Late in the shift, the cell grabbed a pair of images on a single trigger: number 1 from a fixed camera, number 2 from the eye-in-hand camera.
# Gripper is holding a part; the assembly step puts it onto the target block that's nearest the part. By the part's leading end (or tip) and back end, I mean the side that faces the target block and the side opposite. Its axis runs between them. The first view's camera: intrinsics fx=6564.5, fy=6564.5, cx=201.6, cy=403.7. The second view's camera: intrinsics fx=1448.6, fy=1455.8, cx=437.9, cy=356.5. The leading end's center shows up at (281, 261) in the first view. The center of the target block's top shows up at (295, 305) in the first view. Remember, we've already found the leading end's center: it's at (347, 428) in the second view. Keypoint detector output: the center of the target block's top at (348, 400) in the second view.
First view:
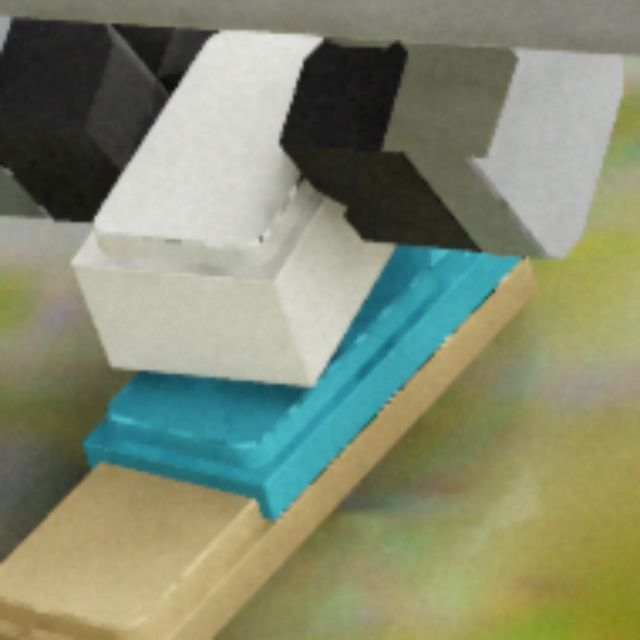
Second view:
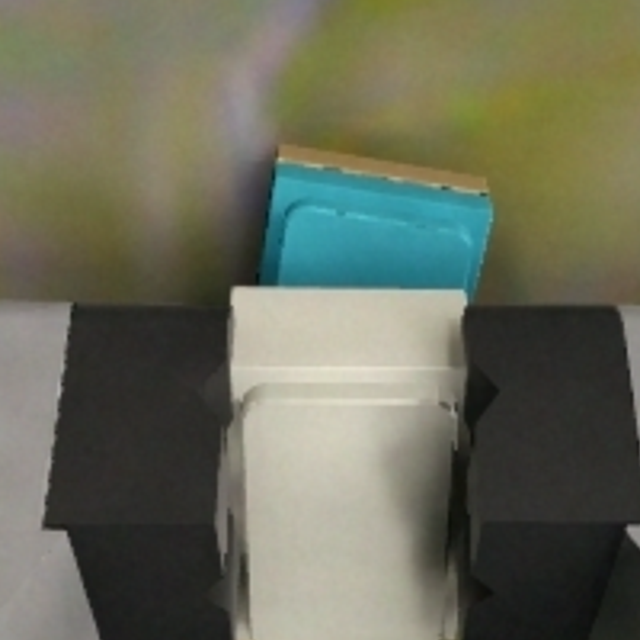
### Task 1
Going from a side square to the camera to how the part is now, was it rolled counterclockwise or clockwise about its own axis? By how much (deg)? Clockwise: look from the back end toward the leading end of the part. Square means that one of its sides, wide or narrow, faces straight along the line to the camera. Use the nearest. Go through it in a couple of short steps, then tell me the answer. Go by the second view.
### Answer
Across its leading end, its midline runs from (237, 427) to (456, 428)
Square to the camera, that would run from (237, 428) to (456, 427)
So it's rolled about 1° clockwise
Answer: 1° clockwise
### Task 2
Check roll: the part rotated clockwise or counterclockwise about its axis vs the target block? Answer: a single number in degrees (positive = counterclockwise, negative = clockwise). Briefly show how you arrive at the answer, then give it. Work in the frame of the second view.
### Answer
Across its leading end, its midline runs from (237, 427) to (456, 428)
Matched to the target block, that would run from (238, 413) to (453, 441)
So it's rolled about 9° counterclockwise
Answer: 9
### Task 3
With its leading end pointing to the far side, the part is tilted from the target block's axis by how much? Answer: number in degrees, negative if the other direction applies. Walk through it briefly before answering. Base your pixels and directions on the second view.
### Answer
If it were straight, the part would be seen about 32° from end-on
It's seen about 37° from end-on
Its back end leans 37 - 32 = 5° to the far side, so its leading end points to the near side
Answer: -5
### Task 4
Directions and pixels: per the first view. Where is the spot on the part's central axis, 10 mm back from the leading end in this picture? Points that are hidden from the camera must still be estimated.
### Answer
(242, 151)
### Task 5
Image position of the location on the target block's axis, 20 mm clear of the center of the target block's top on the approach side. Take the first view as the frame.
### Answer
(228, 67)
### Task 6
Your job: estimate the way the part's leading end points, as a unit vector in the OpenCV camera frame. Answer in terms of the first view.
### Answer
[0.28, 0.73, 0.62]
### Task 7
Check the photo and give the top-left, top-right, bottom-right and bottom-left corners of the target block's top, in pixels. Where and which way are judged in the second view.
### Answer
(284, 202), (480, 233), (402, 571), (229, 550)
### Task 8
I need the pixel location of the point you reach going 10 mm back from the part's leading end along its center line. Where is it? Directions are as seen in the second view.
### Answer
(347, 519)
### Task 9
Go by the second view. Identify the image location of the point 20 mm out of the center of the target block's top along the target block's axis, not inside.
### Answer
(349, 564)
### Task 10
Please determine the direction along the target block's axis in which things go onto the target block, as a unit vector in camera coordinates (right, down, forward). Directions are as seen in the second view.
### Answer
[-0.06, -0.48, 0.87]
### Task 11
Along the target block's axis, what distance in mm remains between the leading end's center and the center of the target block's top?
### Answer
3.8 mm
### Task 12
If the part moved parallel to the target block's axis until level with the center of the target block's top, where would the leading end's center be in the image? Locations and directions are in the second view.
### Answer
(347, 401)
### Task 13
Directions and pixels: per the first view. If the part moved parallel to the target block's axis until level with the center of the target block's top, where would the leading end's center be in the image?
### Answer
(294, 306)
